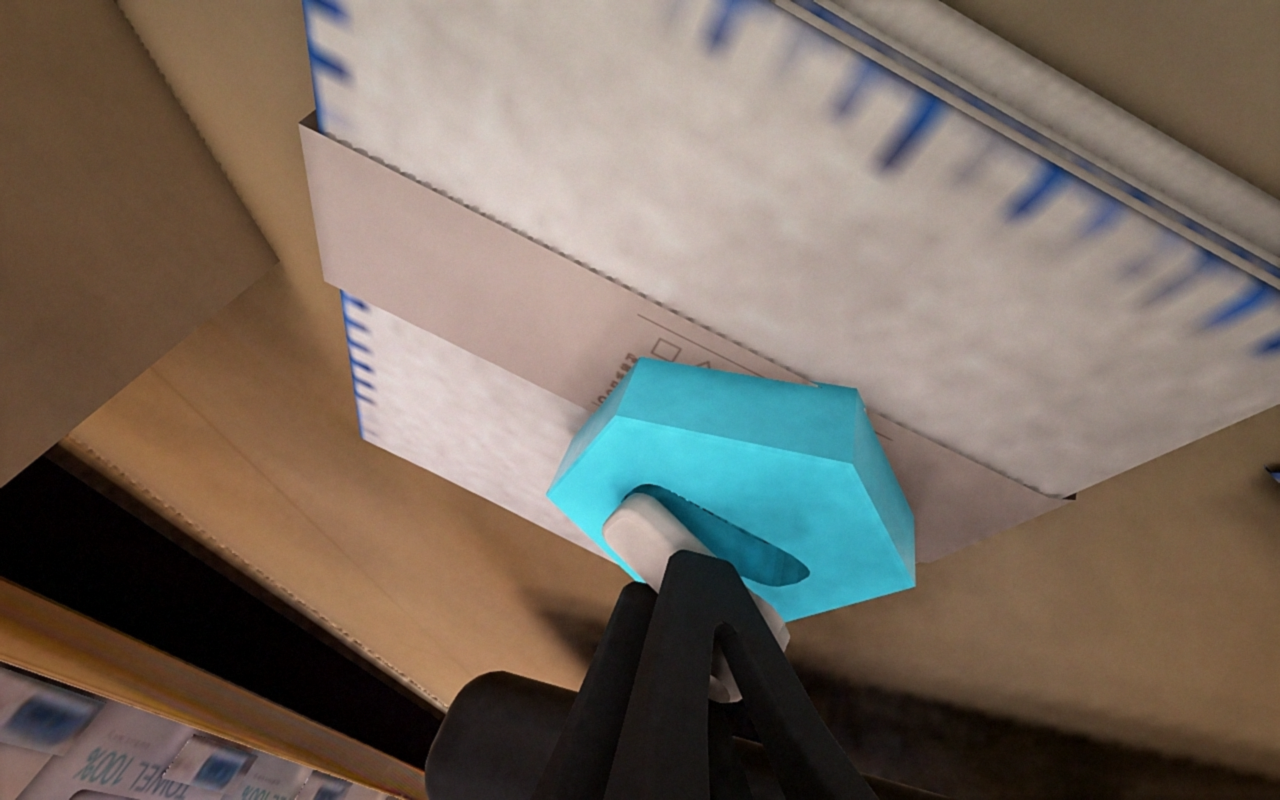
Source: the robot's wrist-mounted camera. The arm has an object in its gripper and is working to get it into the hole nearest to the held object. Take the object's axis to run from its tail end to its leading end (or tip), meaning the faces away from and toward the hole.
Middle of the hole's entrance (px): (715,539)
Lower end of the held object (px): (702,569)
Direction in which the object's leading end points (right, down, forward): [0.53, -0.50, 0.68]
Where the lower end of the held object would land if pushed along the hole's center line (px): (710,535)
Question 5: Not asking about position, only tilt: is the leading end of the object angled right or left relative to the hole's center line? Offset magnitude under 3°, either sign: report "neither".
Right
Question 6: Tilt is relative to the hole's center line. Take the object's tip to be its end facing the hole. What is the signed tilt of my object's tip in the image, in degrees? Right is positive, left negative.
16°
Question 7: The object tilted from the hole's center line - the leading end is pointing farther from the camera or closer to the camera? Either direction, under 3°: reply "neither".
Farther
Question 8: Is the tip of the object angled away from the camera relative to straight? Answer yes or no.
yes
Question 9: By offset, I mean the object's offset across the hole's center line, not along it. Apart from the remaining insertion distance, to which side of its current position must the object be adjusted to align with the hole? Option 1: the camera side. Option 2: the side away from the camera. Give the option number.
2
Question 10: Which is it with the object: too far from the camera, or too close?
Too close to the camera, 0.9 mm.
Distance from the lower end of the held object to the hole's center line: 1.7 mm
